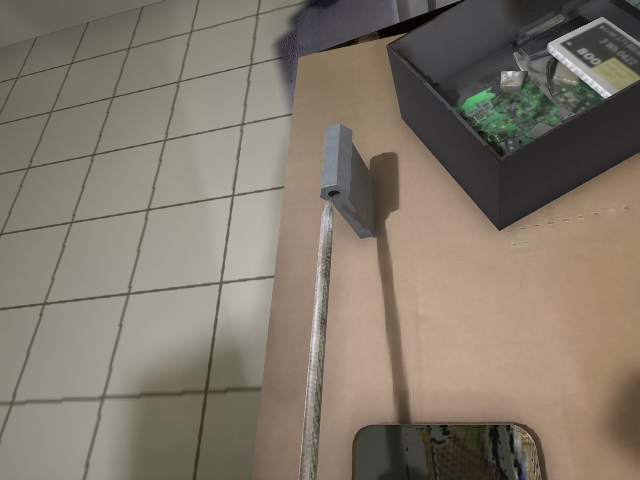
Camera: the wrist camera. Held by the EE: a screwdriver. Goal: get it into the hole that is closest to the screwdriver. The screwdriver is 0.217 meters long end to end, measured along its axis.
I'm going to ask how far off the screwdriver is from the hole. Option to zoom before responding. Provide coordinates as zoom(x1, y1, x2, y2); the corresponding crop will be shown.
zoom(280, 160, 380, 260)
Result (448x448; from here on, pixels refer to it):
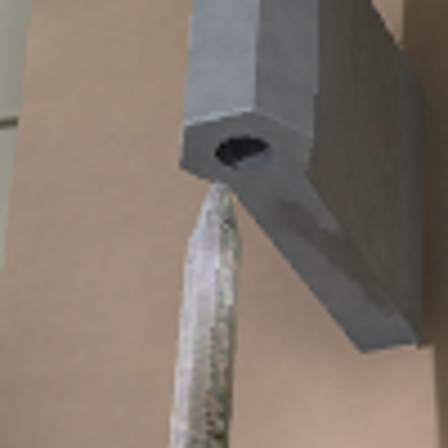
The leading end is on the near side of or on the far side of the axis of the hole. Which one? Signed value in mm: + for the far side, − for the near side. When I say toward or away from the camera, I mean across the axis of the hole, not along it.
0
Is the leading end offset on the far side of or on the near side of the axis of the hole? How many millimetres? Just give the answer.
0 mm
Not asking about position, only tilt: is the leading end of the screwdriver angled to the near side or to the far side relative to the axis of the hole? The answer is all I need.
Far side
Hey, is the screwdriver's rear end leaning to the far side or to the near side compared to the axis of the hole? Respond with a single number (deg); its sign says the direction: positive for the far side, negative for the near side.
-9
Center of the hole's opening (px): [245, 153]
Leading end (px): [219, 188]
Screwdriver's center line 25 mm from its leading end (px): [205, 376]
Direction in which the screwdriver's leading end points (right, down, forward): [0.06, -0.77, 0.64]
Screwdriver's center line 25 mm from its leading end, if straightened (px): [204, 400]
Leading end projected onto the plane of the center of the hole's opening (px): [221, 153]
